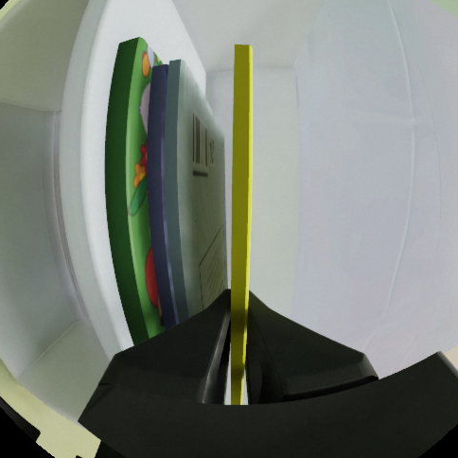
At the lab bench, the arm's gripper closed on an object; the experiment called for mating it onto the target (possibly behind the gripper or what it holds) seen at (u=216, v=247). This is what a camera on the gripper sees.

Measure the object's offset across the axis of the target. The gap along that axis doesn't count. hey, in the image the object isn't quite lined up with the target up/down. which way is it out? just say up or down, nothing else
down
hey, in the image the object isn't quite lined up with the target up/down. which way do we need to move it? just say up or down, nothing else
up
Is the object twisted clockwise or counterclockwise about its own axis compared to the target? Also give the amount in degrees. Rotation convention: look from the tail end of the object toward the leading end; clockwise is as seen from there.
0°
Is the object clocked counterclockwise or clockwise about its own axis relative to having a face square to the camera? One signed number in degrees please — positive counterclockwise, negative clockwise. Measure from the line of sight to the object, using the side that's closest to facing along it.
25
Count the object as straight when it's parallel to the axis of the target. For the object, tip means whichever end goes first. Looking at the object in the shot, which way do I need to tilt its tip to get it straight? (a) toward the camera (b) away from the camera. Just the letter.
b
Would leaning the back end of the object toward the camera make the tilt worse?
No
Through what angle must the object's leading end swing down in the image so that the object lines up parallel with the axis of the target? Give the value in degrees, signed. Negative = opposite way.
1
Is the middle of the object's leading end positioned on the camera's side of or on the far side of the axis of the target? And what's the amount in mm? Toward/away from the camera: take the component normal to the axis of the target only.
Unclear from this view: somewhere between 1.0 mm to the camera's side and 17.0 mm to the far side. I'd look again from closer, or from another side.
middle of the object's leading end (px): [232, 273]
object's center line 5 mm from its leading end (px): [239, 273]
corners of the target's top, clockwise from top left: [185, 58], [224, 133], [228, 305], [211, 413]
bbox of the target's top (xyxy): [185, 58, 228, 413]
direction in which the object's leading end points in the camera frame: [-1.00, -0.01, -0.01]
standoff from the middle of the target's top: 11.3 mm
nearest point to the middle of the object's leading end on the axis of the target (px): [232, 247]
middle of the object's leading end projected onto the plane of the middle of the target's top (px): [217, 273]
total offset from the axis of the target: 19.9 mm
